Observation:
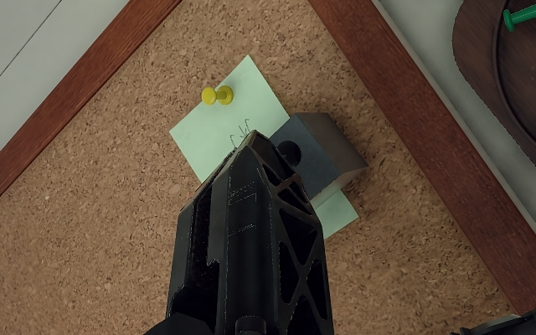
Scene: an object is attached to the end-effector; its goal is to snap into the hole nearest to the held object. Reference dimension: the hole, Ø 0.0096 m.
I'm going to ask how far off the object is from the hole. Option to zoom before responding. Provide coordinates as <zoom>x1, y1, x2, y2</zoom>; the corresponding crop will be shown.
<zoom>220, 100, 320, 200</zoom>
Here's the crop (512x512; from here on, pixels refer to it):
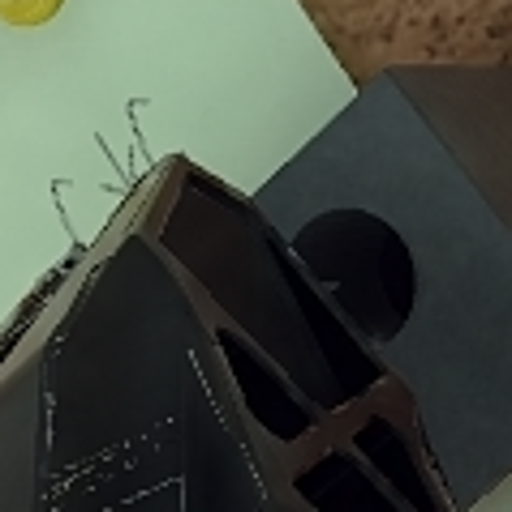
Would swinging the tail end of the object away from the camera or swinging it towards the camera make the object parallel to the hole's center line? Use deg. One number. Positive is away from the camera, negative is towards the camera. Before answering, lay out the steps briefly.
Leading end at (339, 284)
10 mm back along its center line: (249, 305)
If it were straight, that would be at (263, 295)
The difference has a component of 16.1 px away from the camera
At about 14.46 px/mm, that's 16.1 / 14.46 = 1.1 mm
Its tail end leans asin(1.1 / 10) = 6° that way, so its leading end points towards the camera
Final answer: -6
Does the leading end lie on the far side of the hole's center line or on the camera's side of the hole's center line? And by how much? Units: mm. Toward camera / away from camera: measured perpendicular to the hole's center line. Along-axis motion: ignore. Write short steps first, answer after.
Leading end at (339, 284), hole at (348, 282)
Gap along the axis ≈ 1.0 mm
Pushed straight in, it lands at (345, 282)
Its miss has a component of 2.3 px away from the camera
Scale that way ≈ 13.94 px/mm
Offset = 2.3 / 13.94 = 0.2 mm
Final answer: far side, 0.2 mm
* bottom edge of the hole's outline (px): (359, 355)
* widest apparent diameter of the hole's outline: 148 px
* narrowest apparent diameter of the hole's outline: 132 px
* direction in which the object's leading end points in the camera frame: [0.57, -0.15, 0.81]
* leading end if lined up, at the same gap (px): (341, 283)
